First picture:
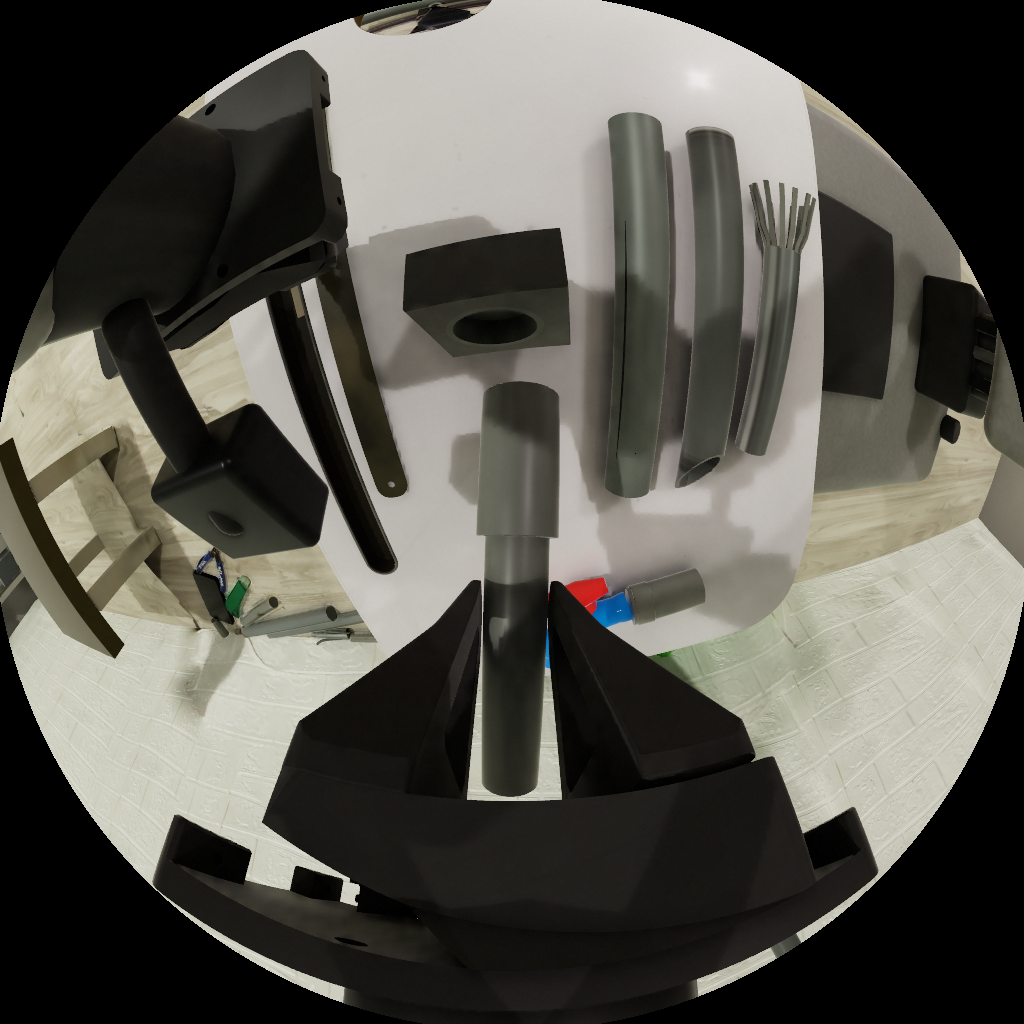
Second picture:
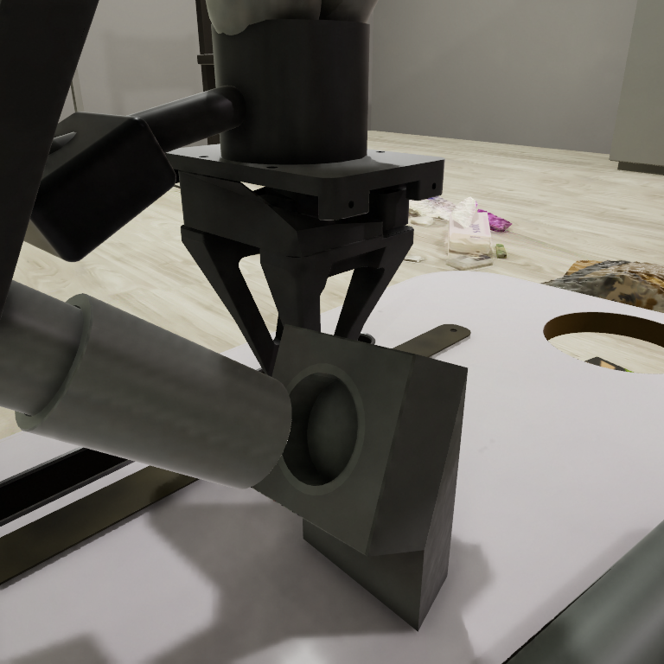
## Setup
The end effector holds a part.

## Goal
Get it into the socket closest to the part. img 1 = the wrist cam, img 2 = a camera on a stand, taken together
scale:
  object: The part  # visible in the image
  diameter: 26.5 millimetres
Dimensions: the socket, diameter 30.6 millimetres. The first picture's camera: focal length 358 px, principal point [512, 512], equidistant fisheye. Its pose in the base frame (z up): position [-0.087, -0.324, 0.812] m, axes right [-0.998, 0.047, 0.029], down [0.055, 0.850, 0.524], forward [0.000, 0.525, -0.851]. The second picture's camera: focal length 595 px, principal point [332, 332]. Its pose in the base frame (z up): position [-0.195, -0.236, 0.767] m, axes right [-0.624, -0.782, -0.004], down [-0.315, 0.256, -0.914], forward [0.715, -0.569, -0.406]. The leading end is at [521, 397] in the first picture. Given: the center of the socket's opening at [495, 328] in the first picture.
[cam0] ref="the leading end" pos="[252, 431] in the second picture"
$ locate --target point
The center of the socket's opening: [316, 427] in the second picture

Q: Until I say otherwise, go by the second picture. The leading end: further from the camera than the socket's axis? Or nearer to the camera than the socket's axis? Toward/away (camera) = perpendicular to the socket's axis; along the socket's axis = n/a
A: Nearer

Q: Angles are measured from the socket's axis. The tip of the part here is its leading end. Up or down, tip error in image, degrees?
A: Down 12°

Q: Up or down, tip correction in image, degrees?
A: Up 12°

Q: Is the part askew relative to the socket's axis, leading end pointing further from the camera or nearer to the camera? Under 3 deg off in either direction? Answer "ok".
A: ok

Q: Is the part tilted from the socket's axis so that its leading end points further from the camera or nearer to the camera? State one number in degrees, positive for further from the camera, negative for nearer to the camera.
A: 0

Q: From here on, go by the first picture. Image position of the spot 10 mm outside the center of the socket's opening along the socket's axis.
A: [496, 353]

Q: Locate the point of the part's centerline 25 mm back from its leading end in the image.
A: [519, 467]

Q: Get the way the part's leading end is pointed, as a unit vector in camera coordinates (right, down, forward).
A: [0.03, -0.99, 0.10]

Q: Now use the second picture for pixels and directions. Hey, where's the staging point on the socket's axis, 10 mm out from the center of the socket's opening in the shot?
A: [288, 425]

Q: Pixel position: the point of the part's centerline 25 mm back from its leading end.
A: [160, 398]

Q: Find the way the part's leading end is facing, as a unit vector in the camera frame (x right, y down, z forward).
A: [0.67, 0.38, 0.64]

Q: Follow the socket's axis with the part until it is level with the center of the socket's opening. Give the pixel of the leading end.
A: [334, 438]

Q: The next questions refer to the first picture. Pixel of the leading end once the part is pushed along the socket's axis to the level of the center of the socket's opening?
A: [516, 327]

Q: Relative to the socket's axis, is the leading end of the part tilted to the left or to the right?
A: Right

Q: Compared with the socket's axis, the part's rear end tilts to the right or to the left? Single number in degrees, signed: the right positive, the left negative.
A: -5
